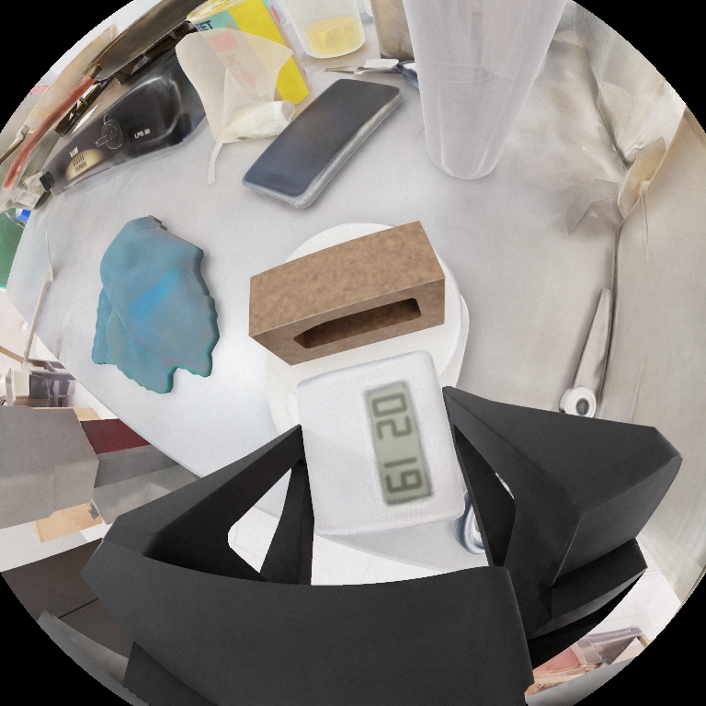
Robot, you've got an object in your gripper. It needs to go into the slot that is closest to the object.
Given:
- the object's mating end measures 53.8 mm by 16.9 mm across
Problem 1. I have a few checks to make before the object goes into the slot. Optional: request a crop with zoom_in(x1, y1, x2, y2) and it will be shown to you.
zoom_in(150, 230, 530, 610)
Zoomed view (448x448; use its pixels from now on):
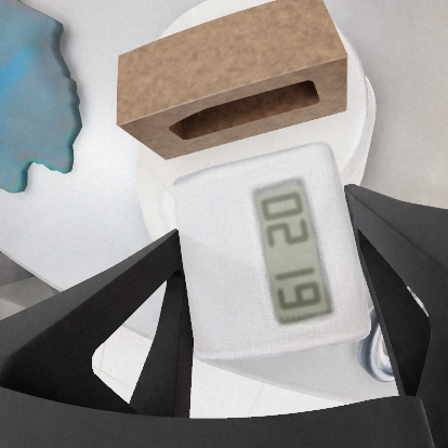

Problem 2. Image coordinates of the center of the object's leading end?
[250, 163]

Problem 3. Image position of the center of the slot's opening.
[242, 111]

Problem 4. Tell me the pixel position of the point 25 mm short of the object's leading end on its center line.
[265, 240]

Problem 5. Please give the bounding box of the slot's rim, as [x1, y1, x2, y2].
[168, 80, 319, 138]

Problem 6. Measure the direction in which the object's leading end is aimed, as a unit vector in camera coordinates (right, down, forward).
[-0.17, -0.92, 0.35]

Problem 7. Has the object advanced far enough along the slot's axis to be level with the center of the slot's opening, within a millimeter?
no

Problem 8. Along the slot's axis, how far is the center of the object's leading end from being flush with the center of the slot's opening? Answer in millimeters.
19.9 mm

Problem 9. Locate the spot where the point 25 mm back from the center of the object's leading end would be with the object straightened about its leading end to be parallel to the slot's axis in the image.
[265, 239]

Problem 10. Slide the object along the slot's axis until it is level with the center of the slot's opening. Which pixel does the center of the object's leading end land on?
[240, 110]

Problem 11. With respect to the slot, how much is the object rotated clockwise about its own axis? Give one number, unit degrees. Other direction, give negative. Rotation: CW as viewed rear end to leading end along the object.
+1.3

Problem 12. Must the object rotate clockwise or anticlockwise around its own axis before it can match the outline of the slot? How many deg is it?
1.3° anticlockwise

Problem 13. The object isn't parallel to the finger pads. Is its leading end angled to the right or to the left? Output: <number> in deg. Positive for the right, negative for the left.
+0.2

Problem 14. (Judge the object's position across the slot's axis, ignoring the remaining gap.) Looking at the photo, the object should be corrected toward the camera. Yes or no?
No

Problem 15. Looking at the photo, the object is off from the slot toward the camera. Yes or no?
Yes

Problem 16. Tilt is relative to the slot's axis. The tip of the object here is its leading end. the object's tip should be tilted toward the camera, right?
no

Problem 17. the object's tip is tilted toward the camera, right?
yes

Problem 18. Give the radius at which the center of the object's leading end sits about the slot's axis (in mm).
1.7

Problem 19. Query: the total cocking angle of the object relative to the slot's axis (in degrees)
3.5
